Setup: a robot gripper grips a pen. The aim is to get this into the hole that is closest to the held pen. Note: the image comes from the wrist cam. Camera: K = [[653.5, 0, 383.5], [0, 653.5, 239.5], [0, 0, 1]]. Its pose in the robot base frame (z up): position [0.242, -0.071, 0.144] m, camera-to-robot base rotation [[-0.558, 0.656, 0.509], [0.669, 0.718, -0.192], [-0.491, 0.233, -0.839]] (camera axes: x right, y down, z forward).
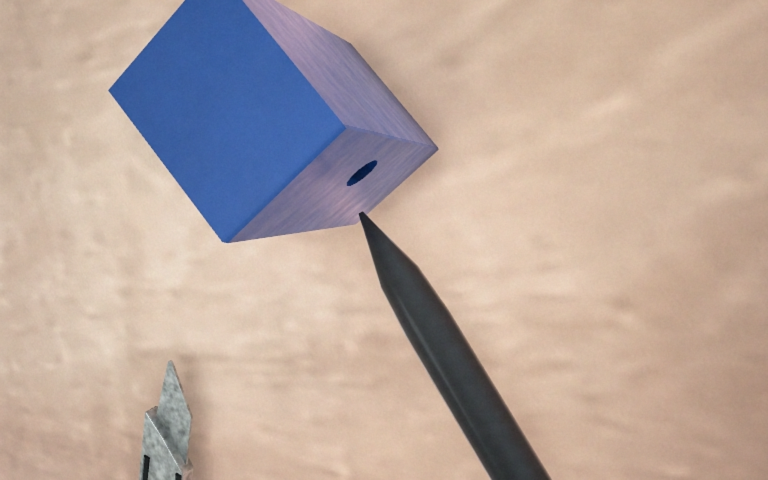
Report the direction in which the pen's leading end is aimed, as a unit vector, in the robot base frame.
[-0.19, -0.98, -0.08]
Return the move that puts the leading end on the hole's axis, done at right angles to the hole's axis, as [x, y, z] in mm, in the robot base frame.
[-3.8, 0.3, -3.0]
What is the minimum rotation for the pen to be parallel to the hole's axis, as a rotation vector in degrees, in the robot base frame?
[-5, 0, 6]
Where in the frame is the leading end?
[360, 212]
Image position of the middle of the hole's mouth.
[362, 173]
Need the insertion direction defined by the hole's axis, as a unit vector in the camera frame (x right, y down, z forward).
[-0.62, -0.77, 0.15]
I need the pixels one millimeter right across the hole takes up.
5.3
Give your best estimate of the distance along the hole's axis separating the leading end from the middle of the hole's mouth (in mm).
5.9
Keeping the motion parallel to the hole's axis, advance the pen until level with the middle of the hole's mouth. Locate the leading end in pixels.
[341, 188]
